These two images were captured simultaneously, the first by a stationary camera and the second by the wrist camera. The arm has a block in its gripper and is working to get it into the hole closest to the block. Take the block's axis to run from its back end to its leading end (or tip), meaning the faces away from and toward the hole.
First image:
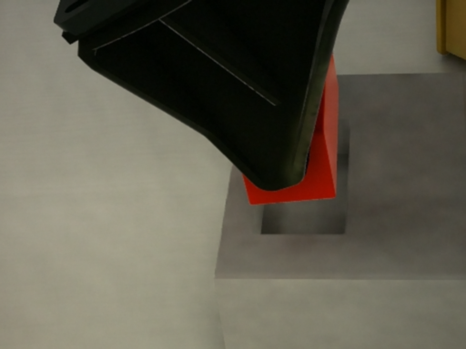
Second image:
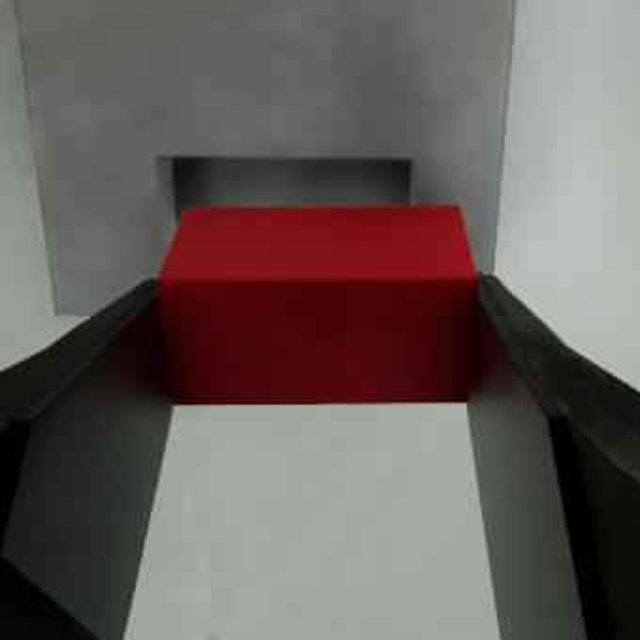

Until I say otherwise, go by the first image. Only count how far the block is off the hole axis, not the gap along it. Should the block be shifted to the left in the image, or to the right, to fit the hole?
It should be shifted to the right.
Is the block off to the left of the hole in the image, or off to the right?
It's off to the left.
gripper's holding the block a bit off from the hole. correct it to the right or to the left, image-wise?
to the right
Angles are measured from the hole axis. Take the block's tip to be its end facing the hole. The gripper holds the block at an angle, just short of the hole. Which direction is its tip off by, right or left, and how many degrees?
Right, 5 degrees
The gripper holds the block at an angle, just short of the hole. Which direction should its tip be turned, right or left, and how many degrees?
Left, 5 degrees
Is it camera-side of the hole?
Yes.
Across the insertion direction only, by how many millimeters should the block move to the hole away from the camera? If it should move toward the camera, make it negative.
+8 mm
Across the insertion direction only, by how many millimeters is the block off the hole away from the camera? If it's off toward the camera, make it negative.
-8 mm
